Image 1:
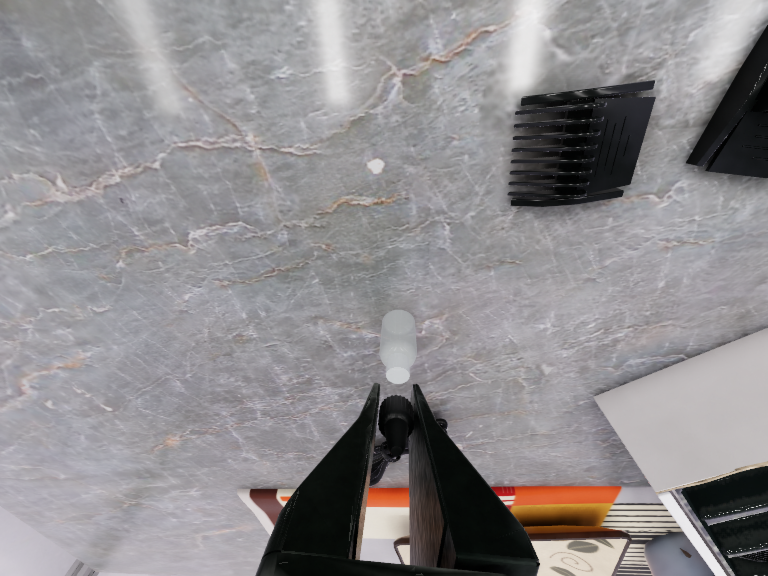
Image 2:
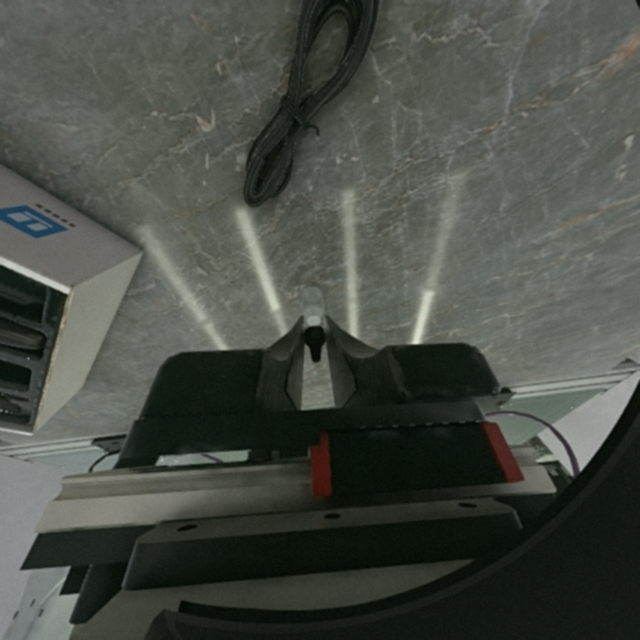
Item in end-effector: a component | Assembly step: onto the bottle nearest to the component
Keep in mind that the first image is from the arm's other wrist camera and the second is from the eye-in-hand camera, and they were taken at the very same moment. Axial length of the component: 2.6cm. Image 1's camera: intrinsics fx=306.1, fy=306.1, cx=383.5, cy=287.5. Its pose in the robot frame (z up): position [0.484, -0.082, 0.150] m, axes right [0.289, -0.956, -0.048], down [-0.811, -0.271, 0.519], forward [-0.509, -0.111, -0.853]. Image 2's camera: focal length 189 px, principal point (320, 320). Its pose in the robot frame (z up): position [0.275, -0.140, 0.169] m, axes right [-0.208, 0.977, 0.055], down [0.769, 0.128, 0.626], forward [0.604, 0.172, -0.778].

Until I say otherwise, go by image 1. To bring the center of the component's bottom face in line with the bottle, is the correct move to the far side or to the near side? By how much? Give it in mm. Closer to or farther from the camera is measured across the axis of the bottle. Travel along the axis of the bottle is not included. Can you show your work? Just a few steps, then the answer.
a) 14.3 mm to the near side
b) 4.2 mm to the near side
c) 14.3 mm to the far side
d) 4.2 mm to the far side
Image 1: leading end at (396, 409), bottle at (397, 375)
Image 2: leading end at (314, 330), bottle at (313, 321)
Let g be the gap along the axis, d the offset away from image 1's camera, and s the offset to the right in image 1
s ≈ -0.5 mm
In image 1 it looks 14.8 mm out along the axis: 0.73 g + 0.68 d = 14.8
In image 2 it looks 7.1 mm out along the axis: 0.63 g - 0.77 d + 0.06 s = 7.1
Solving: g = 16.4 mm, d = 4.2 mm
=> b

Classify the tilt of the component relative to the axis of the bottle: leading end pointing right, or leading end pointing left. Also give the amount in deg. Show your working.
Leading end at (396, 409)
20 mm back along its center line: (396, 440)
If it were straight, that would be at (395, 452)
The difference has a component of 0.7 px right
At about 2.55 px/mm, that's 0.7 / 2.55 = 0.3 mm
Its back end leans asin(0.3 / 20) = 1° that way, so its leading end points left
=> 1° left

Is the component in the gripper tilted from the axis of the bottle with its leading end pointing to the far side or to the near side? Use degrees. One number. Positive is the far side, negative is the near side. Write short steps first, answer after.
If it were straight, the component would be seen about 53° from end-on
It's seen about 34° from end-on
Its back end leans 53 - 34 = 19° to the near side, so its leading end points to the far side
=> +19
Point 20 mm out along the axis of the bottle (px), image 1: (397, 410)
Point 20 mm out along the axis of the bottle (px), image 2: (314, 337)
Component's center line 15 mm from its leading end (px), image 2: (315, 348)
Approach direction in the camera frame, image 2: [-0.06, -0.63, 0.78]
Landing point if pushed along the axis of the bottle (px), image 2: (313, 317)
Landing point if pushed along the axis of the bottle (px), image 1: (396, 381)
